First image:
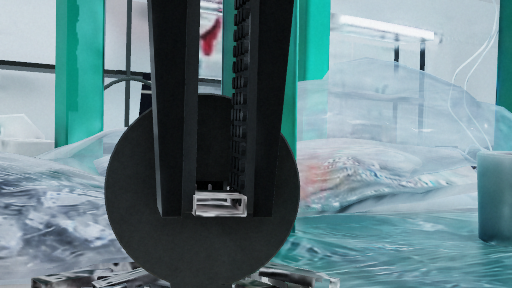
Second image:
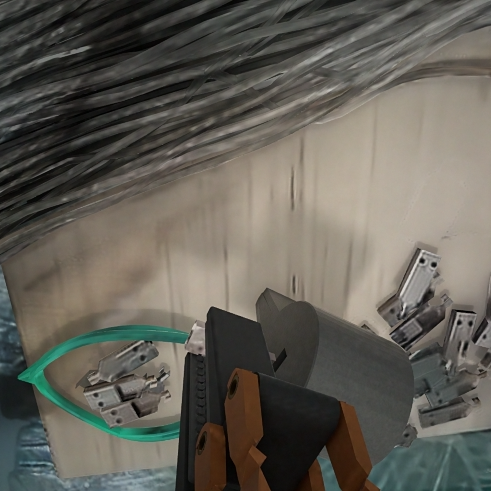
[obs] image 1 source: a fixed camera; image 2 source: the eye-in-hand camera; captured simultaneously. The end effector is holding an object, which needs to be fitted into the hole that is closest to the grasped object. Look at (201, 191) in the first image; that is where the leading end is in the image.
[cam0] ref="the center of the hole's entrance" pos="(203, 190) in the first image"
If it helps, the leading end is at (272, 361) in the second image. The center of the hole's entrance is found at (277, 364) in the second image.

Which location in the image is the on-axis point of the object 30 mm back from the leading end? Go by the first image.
(217, 204)

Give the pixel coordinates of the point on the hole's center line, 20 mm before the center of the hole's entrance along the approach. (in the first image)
(205, 197)

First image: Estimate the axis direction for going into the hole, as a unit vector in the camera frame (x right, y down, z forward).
[-0.10, -0.02, 1.00]

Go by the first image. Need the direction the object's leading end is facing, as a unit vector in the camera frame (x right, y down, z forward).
[-0.20, -0.03, 0.98]

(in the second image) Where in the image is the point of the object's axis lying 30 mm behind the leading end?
(202, 338)

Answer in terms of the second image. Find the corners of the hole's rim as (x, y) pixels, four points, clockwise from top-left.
(284, 347), (287, 356), (269, 380), (267, 371)

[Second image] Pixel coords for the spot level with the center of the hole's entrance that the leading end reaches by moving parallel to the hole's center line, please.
(277, 363)

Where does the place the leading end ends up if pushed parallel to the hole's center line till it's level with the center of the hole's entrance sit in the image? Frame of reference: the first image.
(201, 191)
